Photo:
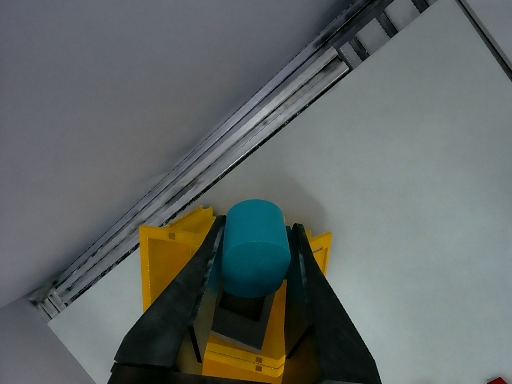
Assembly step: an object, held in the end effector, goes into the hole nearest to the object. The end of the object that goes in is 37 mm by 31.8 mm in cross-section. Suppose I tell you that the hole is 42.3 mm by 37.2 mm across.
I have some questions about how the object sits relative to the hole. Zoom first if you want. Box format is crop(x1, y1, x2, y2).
crop(150, 190, 340, 380)
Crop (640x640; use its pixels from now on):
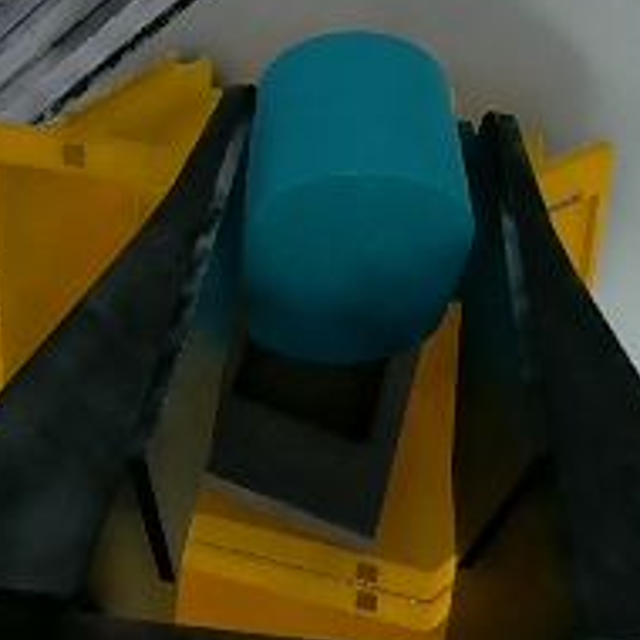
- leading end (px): (334, 290)
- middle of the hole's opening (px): (315, 350)
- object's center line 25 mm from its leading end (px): (345, 227)
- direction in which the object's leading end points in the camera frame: [-0.10, 0.76, 0.64]
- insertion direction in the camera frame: [-0.09, 0.71, 0.70]

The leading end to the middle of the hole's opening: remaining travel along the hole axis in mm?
Unclear from this far: roughly 59 to 84 mm. A closer look would settle it.
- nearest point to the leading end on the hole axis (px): (328, 246)
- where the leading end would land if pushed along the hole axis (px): (319, 389)

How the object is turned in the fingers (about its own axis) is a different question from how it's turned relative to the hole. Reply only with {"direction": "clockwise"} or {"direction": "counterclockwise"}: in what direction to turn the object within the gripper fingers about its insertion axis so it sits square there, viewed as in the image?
{"direction": "clockwise"}

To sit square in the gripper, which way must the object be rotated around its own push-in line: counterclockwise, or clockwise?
It must be rotated clockwise, by 6 degrees.

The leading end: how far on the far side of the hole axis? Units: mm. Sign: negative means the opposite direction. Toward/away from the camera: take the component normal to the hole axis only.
-10.3

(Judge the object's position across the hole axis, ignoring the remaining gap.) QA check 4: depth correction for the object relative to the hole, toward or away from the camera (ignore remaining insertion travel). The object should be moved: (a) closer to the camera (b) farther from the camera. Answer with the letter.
b

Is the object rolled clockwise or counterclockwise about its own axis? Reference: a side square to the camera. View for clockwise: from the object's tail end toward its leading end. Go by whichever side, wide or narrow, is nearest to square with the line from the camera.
counterclockwise

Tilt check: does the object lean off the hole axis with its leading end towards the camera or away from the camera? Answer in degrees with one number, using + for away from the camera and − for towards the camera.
-4

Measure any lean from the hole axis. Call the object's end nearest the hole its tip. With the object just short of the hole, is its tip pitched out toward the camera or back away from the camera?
Out toward the camera

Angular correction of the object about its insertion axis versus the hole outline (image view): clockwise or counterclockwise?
clockwise

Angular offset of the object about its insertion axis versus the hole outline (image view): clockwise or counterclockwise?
counterclockwise
